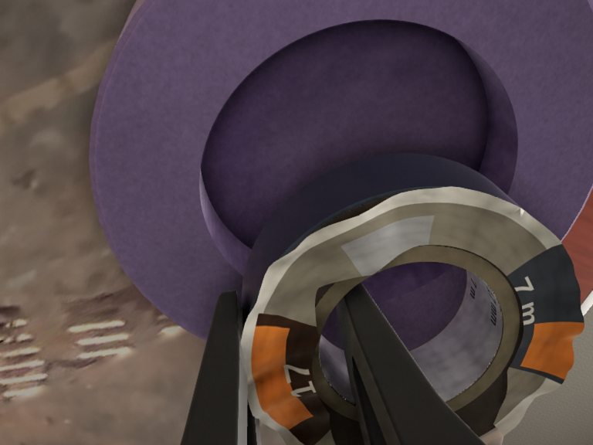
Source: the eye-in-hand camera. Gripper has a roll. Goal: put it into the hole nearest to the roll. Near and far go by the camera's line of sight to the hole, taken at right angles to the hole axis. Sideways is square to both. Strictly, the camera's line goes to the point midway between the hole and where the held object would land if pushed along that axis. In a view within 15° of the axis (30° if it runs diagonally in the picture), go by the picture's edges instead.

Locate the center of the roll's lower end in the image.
[387, 291]

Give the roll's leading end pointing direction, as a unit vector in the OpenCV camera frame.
[-0.11, -0.43, 0.90]

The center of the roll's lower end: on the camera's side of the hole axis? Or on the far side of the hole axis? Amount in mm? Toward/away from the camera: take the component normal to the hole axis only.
Far side, 23 mm

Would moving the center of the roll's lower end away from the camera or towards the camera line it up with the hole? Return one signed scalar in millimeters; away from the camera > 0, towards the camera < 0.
-23

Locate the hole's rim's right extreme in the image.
[515, 116]

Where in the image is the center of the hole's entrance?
[362, 185]

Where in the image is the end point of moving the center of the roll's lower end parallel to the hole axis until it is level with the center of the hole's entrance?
[380, 273]

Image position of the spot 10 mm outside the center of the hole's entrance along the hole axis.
[375, 213]

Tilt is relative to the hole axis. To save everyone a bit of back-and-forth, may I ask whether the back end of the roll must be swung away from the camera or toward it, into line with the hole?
Away

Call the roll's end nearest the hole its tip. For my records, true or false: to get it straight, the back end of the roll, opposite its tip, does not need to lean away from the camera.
False

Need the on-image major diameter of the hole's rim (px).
329 px

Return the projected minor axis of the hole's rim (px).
275 px

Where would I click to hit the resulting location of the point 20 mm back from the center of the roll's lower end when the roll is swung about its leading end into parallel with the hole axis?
[418, 362]
